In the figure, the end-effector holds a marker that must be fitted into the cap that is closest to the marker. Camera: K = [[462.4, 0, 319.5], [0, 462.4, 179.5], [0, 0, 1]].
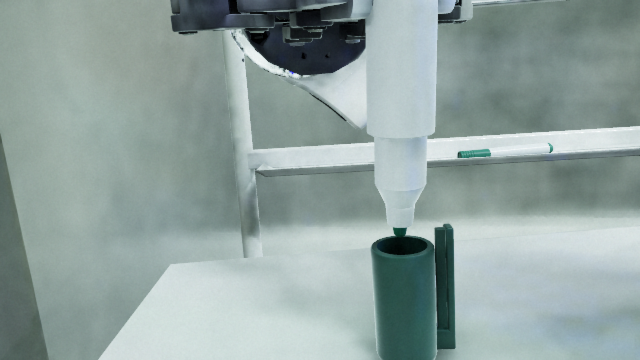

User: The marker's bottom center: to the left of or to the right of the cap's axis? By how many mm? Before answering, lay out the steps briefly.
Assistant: Bottom at (399, 236), cap at (401, 245)
Gap along the axis ≈ 2.0 mm
Pushed straight in, it lands at (400, 243)
Its miss has a component of 1.7 px to the left
Scale that way ≈ 3.62 px/mm
Offset = 1.7 / 3.62 = 0.5 mm
=> 0.5 mm left
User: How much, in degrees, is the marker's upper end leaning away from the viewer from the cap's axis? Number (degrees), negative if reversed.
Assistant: -5
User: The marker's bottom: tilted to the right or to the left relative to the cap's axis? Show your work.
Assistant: Bottom at (399, 236)
50 mm back along its center line: (400, 52)
If it were straight, that would be at (394, 52)
The difference has a component of 6.6 px to the right
At about 4.02 px/mm, that's 6.6 / 4.02 = 1.6 mm
Its upper end leans asin(1.6 / 50) = 2° that way, so its bottom points to the left
=> Left
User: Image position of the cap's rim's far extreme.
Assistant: (401, 237)
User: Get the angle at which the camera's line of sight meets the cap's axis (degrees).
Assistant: 69
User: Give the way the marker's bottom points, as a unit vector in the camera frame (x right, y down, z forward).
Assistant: [0.05, 0.95, 0.30]
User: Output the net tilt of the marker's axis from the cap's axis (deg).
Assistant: 5
